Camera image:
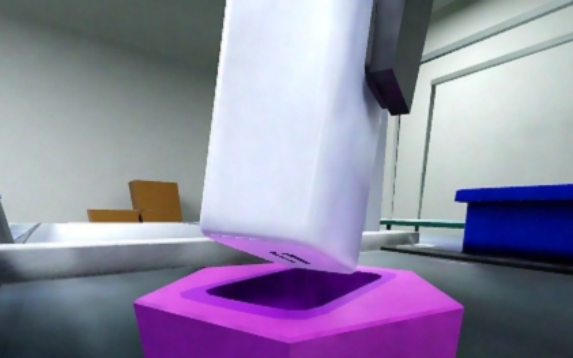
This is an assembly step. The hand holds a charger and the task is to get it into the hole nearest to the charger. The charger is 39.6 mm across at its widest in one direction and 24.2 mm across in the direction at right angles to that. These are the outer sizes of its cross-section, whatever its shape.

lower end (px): (292, 259)
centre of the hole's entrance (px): (305, 281)
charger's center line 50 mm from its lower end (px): (325, 28)
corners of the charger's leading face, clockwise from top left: (186, 231), (310, 244), (360, 276), (282, 266)
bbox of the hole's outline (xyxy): [193, 265, 388, 314]
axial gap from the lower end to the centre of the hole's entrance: 6.4 mm
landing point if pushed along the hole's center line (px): (292, 286)
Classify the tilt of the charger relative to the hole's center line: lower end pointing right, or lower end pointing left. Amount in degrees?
left, 9 degrees
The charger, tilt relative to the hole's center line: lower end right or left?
left
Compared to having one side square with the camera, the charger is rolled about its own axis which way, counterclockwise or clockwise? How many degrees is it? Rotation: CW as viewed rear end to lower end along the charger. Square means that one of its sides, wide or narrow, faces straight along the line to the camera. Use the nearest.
clockwise, 25 degrees
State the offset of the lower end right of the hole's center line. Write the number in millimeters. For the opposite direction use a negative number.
-3.1
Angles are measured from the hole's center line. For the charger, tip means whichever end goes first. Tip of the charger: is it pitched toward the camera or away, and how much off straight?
Toward, 15°
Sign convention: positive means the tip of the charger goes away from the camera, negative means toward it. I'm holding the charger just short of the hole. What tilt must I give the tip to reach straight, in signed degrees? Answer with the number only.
15
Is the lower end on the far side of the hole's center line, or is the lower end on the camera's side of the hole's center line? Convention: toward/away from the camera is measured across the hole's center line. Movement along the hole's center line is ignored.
camera's side
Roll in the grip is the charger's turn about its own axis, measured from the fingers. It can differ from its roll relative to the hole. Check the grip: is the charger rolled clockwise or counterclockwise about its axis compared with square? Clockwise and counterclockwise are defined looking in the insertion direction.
counterclockwise
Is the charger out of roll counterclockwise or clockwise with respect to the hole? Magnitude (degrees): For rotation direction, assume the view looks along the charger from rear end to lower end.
counterclockwise, 11 degrees
